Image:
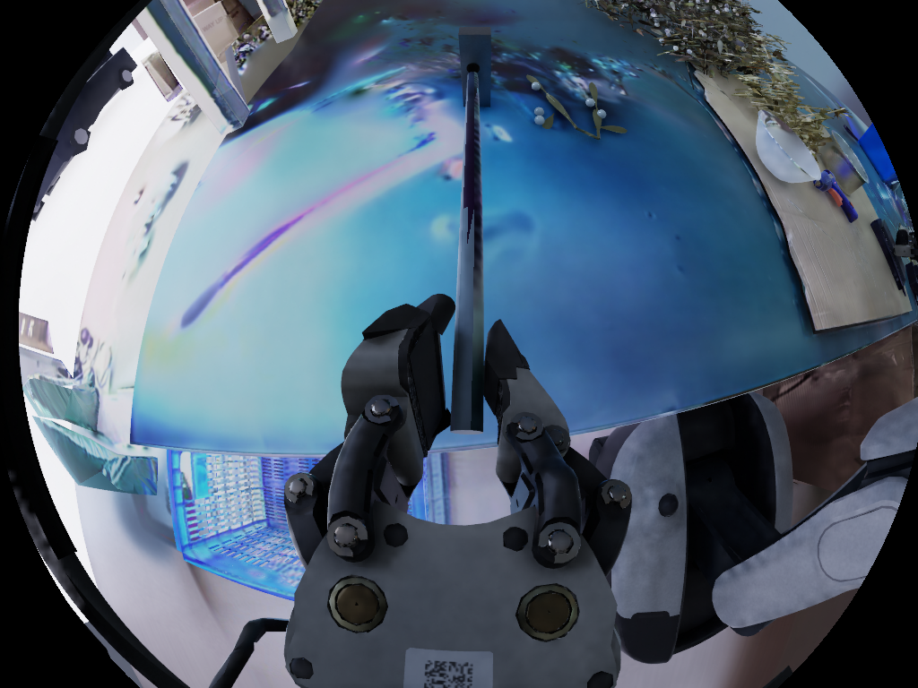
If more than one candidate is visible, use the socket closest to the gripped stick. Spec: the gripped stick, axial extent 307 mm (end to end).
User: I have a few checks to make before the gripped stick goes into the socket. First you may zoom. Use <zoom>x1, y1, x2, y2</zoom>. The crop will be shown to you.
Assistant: <zoom>430, 40, 530, 140</zoom>
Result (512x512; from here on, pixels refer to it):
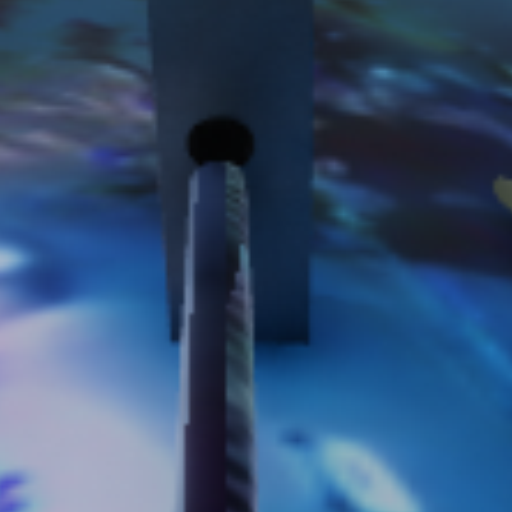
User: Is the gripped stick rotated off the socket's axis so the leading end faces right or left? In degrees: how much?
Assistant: 0.9° left
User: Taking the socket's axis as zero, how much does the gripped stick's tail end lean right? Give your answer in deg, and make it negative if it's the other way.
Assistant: 0.9
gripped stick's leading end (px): [218, 185]
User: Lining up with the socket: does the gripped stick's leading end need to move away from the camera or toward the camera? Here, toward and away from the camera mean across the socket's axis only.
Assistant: toward
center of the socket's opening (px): [220, 144]
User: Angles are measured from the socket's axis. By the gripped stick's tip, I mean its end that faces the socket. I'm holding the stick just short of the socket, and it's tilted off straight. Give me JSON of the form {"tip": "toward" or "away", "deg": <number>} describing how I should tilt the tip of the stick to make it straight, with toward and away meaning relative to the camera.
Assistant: {"tip": "toward", "deg": 9.9}
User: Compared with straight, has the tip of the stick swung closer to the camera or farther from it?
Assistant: farther
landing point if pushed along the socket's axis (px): [218, 176]
